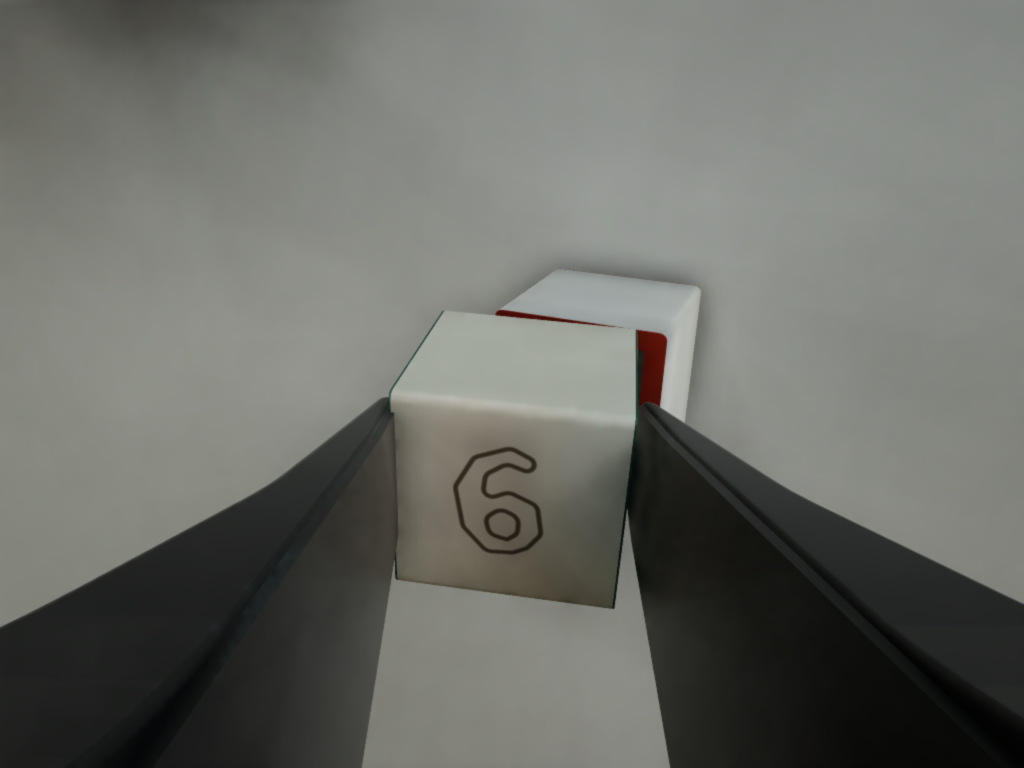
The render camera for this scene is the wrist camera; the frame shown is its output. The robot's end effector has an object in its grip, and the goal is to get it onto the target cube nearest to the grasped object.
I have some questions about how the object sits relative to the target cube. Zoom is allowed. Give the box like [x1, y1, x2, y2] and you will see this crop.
[310, 170, 750, 610]
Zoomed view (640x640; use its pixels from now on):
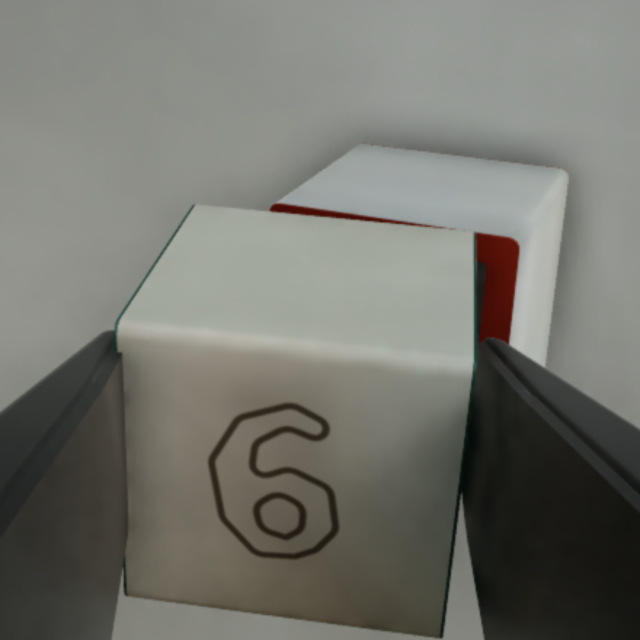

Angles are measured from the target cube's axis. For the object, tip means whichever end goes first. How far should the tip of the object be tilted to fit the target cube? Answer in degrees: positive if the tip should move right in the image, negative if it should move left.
+14°

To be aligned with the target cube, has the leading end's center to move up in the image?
no

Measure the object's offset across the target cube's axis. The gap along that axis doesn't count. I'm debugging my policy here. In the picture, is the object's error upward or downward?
Upward

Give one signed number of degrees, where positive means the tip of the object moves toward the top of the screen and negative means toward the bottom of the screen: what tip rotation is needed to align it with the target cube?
-3

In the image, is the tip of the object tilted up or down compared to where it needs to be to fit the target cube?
up

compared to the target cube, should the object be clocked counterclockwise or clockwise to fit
counterclockwise

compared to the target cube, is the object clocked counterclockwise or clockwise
clockwise

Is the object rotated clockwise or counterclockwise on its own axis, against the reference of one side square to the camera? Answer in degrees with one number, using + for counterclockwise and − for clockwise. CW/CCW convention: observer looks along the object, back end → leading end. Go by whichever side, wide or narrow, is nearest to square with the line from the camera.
10
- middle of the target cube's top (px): (382, 339)
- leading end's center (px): (327, 337)
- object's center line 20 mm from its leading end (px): (301, 432)
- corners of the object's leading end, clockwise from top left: (195, 200), (478, 226), (449, 464), (195, 434)
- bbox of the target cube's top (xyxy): [264, 201, 521, 477]
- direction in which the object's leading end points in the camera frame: [0.15, -0.43, 0.89]
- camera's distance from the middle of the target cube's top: 13.1 cm
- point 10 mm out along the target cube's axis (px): (353, 373)
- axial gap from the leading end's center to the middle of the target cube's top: 7.6 mm
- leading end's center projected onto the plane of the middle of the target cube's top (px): (350, 313)
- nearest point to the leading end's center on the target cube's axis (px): (360, 365)
